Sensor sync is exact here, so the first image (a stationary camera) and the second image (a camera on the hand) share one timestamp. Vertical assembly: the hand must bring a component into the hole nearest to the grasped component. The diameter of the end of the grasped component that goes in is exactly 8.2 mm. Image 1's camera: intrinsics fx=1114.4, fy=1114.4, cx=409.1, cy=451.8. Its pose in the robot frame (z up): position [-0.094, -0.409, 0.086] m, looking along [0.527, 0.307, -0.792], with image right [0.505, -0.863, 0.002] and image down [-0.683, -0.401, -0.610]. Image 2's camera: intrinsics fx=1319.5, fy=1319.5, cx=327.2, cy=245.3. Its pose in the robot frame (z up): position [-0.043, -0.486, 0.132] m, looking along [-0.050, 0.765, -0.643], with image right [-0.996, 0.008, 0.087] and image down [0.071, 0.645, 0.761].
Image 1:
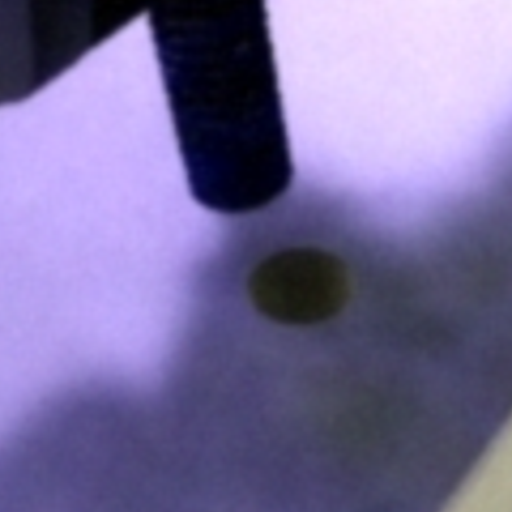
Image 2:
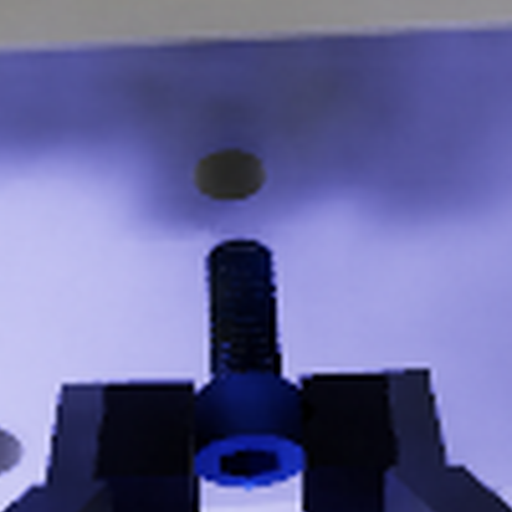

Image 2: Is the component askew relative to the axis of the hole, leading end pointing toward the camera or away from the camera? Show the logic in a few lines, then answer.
Leading end at [239, 255]
20 mm back along its center line: [246, 399]
If it were straight, that would be at [247, 392]
The difference has a component of 7.4 px away from the camera
At about 4.98 px/mm, that's 7.4 / 4.98 = 1.5 mm
Its back end leans asin(1.5 / 20) = 4° that way, so its leading end points toward the camera
=> Toward

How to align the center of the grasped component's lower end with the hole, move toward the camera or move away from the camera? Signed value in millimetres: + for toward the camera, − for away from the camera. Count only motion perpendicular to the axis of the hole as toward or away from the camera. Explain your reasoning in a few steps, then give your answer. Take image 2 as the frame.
Image 2: leading end at [239, 255], hole at [229, 176]
Image 1: leading end at [242, 183], hole at [301, 284]
Let g be the gap along the axis, d the offset away from image 2's camera, and s the offset to the right in image 2
s ≈ 0.7 mm
In image 2 it looks 9.7 mm out along the axis: 0.73 g + 0.69 d = 9.7
In image 1 it looks -3.8 mm across the axis (right is positive): -0.77 d - 0.63 s = -3.8
Solving: g = 9.2 mm, d = 4.4 mm
=> 4.4

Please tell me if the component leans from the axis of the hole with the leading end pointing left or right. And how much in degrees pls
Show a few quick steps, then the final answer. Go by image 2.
Leading end at [239, 255]
20 mm back along its center line: [246, 399]
If it were straight, that would be at [247, 392]
The difference has a component of 1.9 px left
At about 8.91 px/mm, that's 1.9 / 8.91 = 0.2 mm
Its back end leans asin(0.2 / 20) = 1° that way, so its leading end points right
=> 1° right
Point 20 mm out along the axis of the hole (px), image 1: [280, 75]
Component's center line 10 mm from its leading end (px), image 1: [218, 67]
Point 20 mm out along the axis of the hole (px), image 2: [236, 304]
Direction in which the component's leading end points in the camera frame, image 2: [-0.07, -0.81, 0.58]
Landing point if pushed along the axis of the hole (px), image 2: [236, 200]
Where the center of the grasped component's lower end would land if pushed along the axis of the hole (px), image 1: [254, 269]

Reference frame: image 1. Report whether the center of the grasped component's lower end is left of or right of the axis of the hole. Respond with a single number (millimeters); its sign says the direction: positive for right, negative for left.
-3.7

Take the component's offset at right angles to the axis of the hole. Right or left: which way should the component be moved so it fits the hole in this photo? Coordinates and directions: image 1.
right

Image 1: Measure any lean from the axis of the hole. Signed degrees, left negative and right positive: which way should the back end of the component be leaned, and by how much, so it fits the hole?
+3°
